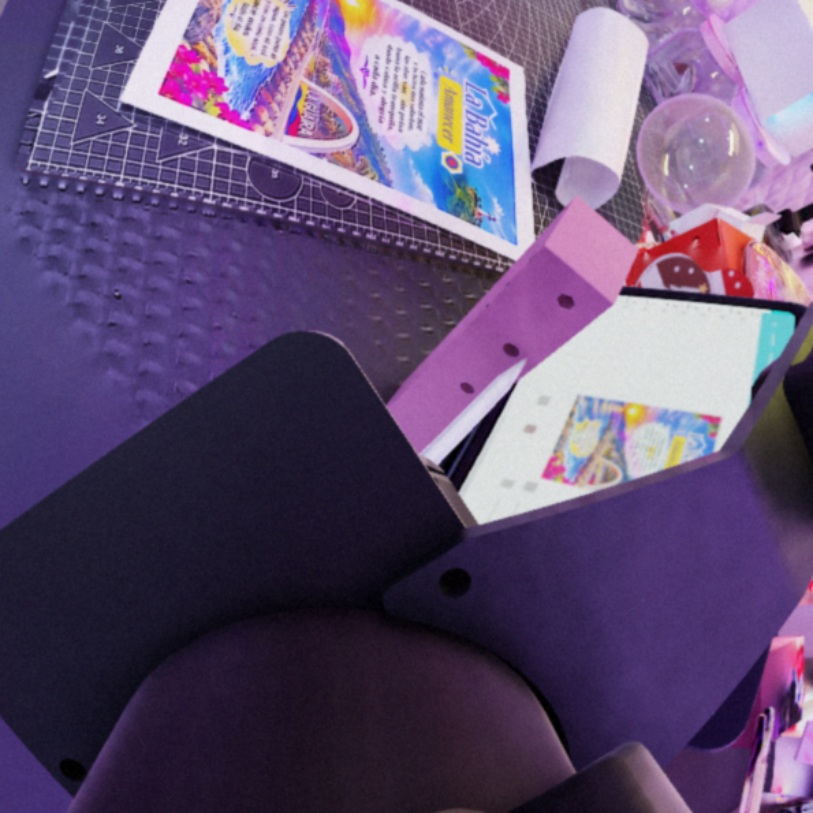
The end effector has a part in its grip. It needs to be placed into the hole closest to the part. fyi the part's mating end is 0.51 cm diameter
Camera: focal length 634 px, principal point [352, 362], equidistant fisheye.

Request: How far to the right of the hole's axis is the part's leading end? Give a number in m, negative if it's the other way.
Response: 0.0068
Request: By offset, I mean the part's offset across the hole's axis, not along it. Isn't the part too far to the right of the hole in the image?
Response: Yes
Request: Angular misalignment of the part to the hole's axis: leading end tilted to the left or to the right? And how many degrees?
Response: right, 8°
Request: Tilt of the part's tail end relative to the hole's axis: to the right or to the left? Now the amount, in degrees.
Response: left, 8°
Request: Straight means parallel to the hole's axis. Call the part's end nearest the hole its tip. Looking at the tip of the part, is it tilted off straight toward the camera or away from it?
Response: Away
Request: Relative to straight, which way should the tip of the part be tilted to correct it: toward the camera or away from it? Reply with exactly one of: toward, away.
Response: toward
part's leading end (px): [526, 359]
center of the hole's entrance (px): [511, 350]
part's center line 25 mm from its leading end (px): [495, 391]
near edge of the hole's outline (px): [514, 344]
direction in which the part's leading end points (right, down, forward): [0.63, -0.46, 0.63]
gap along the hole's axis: 0.0006 m
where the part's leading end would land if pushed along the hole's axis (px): [526, 358]
